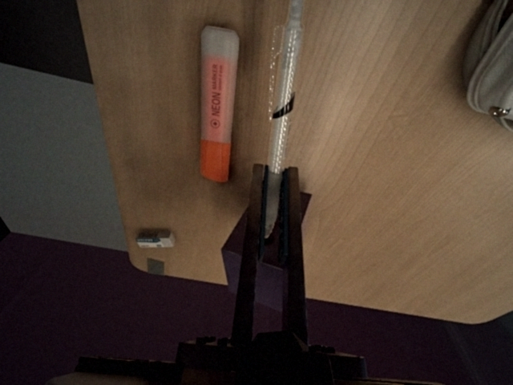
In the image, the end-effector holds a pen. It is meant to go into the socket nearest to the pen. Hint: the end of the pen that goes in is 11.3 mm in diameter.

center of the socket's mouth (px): (265, 238)
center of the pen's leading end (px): (266, 236)
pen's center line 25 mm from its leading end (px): (269, 211)
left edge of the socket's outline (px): (257, 238)
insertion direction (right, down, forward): [0.02, 0.76, 0.65]
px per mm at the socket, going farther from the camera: 1.0
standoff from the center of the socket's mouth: 1.9 mm
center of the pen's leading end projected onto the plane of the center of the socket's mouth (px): (266, 237)

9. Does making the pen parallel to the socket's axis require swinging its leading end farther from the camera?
yes

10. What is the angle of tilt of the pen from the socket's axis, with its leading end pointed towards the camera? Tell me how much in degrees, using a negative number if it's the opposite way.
+4

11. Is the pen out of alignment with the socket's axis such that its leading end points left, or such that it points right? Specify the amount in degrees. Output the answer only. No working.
5° left

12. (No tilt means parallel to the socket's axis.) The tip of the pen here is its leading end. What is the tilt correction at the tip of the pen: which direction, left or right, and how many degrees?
Right, 5°
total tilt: 6°
